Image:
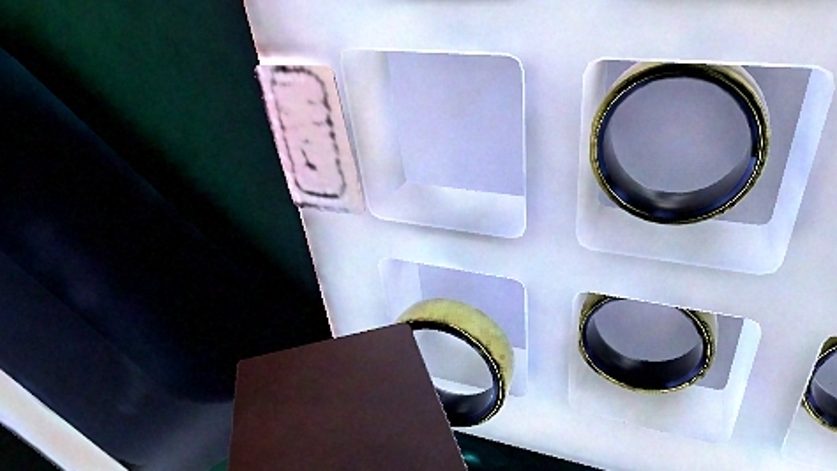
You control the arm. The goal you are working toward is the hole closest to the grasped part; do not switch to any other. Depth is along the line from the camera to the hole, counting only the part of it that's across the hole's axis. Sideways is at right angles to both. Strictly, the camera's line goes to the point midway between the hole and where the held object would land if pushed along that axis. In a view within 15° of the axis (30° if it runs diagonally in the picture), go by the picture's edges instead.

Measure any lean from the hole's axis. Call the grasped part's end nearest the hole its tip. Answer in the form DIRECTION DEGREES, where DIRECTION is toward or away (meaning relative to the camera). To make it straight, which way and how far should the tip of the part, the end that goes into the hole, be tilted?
toward 6

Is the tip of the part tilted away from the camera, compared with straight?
Yes

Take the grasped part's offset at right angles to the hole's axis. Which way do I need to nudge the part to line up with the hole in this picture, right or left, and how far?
Left, 2 mm
